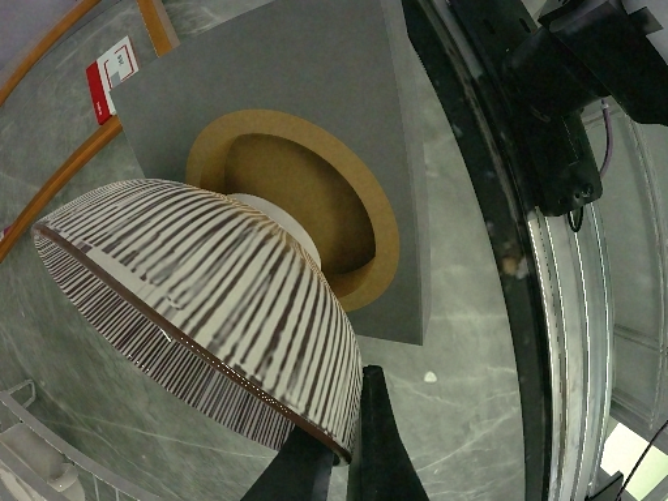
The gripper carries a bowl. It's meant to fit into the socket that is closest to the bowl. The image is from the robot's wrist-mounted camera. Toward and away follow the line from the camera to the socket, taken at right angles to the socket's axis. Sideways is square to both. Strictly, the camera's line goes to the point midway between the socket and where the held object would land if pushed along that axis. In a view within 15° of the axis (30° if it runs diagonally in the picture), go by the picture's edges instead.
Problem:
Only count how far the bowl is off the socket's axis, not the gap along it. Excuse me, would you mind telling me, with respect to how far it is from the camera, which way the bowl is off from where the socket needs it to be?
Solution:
Too far from the camera

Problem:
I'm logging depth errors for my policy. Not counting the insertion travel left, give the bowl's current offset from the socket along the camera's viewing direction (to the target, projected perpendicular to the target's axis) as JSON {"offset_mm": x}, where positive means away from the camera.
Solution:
{"offset_mm": 7.6}

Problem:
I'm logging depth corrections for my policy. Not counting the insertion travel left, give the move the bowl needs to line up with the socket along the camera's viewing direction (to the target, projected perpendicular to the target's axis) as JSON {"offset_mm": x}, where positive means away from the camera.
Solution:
{"offset_mm": -7.6}

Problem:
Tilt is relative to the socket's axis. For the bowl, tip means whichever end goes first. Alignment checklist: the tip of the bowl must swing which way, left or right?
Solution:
right

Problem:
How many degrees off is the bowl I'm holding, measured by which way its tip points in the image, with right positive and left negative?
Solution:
-2°
